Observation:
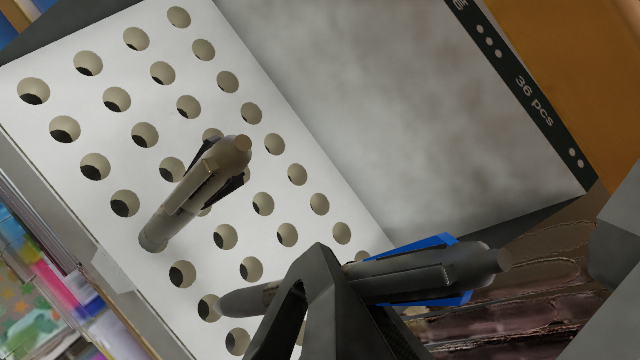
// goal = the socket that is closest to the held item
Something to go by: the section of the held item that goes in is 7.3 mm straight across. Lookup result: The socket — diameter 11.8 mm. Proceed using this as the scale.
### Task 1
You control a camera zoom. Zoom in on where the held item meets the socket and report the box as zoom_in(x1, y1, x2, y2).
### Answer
zoom_in(160, 260, 260, 360)
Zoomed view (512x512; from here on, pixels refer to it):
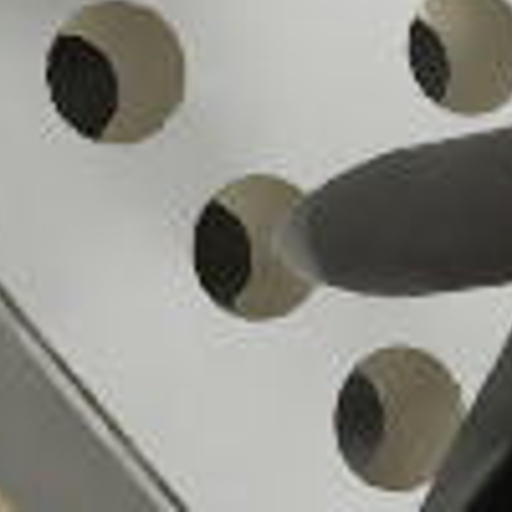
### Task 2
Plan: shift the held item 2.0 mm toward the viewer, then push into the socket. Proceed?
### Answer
No. That move goes the wrong way. Move the held item 2.0 mm away from the viewer. Then slide it straight in.
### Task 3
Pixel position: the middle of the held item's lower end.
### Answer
[285, 242]
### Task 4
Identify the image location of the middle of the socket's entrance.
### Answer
[260, 247]
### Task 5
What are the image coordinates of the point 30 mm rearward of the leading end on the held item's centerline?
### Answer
[457, 214]
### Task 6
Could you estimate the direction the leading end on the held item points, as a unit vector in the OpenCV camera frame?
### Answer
[-0.56, 0.25, 0.79]
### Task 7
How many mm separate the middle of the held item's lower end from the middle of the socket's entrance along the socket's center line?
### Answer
10.3 mm
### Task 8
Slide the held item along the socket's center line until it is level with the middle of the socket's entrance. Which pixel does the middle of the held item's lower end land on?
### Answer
[237, 252]
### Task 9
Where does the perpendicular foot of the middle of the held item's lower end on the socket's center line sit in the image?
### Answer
[309, 237]
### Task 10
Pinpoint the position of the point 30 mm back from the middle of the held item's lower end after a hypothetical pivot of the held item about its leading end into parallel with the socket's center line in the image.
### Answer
[447, 211]
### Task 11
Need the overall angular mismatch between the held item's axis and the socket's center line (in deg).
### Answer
1°
